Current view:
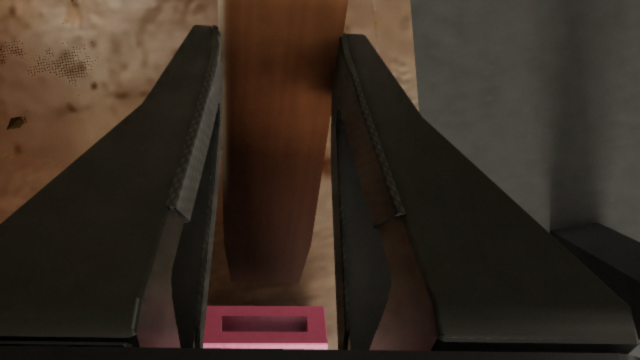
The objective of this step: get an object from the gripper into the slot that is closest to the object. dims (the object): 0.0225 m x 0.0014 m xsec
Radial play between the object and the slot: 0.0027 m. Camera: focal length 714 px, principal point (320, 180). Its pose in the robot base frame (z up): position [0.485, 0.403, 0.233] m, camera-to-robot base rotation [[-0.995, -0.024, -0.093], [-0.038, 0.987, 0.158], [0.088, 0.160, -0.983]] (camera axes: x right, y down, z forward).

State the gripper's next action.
Swing the object's tail end 18° away from the camera, pivoting on its leading end. Move the object 15.5 mm away from the camera. Then push it straight in.
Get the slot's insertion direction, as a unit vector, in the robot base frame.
[0.00, 0.90, -0.43]
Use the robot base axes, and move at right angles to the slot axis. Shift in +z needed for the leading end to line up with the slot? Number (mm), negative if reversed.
-14.0
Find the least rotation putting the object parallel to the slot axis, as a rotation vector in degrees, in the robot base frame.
[18, 0, 0]
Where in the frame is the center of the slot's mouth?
(264, 323)
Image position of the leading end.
(265, 280)
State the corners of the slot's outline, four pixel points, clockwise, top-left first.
(221, 315), (306, 316), (307, 331), (220, 331)
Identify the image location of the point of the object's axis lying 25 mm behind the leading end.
(268, 231)
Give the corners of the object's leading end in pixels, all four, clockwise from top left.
(230, 277), (299, 278), (299, 282), (230, 281)
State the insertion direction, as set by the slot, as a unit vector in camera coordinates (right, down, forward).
[-0.07, 0.82, 0.56]
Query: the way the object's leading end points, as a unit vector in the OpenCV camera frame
[-0.09, 0.61, 0.79]
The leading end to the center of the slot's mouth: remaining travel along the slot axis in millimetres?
33.3 mm
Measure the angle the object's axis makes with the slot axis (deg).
18
